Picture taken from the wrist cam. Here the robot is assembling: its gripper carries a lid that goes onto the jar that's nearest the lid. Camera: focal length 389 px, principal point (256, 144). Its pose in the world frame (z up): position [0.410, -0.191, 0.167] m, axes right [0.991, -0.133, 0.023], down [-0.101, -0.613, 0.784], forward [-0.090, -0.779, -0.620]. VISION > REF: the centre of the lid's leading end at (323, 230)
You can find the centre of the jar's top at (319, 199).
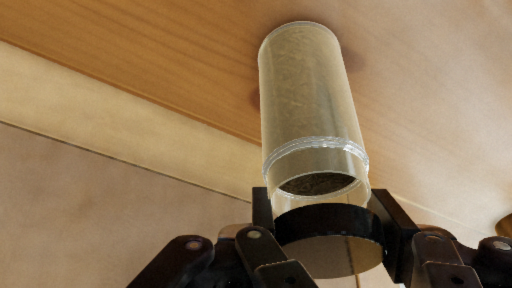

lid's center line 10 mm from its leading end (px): (326, 253)
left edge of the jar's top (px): (268, 205)
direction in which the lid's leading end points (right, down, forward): [0.00, -0.79, 0.62]
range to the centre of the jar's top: 15.7 cm
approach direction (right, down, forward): [-0.02, -0.78, 0.62]

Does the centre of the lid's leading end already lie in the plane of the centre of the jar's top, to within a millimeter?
no
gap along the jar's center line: 7.9 mm
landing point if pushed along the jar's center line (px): (321, 212)
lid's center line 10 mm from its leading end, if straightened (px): (327, 253)

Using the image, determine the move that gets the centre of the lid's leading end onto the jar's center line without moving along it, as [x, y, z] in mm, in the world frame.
[-0.8, 11.1, 0.0]

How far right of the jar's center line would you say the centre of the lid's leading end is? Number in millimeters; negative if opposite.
+0.1

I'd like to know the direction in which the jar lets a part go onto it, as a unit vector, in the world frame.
[0.00, 0.00, -1.00]

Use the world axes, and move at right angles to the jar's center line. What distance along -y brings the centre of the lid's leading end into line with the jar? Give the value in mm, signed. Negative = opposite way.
-11.1

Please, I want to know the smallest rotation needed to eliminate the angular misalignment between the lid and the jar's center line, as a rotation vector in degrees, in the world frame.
[0, 1, 0]

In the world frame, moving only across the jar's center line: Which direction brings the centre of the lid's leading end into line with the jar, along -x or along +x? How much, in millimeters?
0.8 mm -x

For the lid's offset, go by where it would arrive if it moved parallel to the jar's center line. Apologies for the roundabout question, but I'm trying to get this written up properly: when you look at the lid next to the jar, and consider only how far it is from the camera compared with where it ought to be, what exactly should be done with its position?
Move it closer to the camera
